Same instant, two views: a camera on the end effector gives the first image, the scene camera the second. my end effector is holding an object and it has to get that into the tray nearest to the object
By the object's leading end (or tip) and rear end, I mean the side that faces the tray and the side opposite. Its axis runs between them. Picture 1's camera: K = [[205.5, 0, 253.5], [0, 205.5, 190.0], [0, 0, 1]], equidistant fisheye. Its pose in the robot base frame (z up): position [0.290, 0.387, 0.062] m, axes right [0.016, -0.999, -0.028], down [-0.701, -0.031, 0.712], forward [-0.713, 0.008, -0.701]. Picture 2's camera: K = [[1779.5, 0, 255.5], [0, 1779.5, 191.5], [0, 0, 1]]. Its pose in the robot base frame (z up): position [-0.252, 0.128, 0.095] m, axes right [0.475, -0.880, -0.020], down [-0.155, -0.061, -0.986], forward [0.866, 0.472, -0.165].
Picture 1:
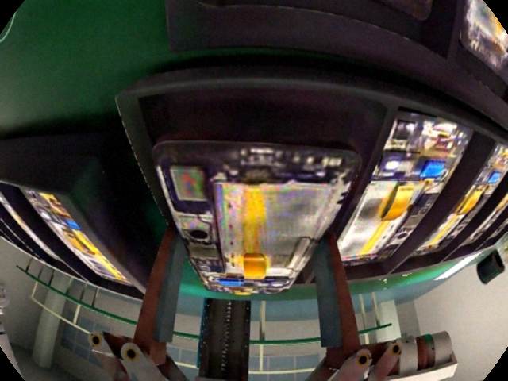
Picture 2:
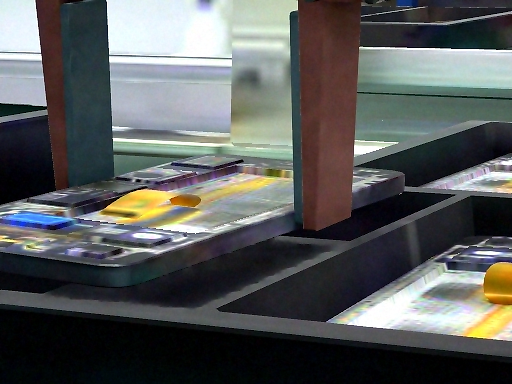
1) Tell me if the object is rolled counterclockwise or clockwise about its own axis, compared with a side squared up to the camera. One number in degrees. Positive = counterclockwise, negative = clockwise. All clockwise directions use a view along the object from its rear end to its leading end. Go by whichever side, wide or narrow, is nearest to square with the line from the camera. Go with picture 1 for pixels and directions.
-2
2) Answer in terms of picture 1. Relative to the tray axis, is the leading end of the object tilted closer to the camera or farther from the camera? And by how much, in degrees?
0°
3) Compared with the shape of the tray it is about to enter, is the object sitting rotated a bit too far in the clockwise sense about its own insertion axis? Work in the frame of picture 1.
Yes
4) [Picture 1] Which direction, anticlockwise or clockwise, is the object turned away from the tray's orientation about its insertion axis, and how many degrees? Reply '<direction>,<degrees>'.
clockwise,3
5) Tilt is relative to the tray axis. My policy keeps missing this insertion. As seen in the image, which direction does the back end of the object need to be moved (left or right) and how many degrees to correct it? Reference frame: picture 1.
Left, 2 degrees
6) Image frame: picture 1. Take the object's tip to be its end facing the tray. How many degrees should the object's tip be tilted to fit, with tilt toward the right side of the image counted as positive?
2°
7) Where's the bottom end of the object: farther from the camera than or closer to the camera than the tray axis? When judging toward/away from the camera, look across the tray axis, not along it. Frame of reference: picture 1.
farther
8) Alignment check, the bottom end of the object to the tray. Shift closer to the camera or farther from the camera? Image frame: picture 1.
closer
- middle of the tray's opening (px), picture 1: (260, 238)
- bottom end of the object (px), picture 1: (250, 250)
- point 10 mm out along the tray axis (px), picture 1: (260, 253)
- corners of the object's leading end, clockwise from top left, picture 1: (153, 133), (361, 144), (285, 287), (206, 285)
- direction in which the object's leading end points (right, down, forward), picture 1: [0.00, -0.71, 0.70]
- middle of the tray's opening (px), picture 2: (204, 232)
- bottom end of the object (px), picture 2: (173, 219)
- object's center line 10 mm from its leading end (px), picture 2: (172, 185)
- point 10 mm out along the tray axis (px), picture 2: (203, 198)
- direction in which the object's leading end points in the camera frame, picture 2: [0.00, 0.98, 0.18]
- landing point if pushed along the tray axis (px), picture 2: (173, 235)
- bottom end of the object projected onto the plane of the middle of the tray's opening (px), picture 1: (250, 243)
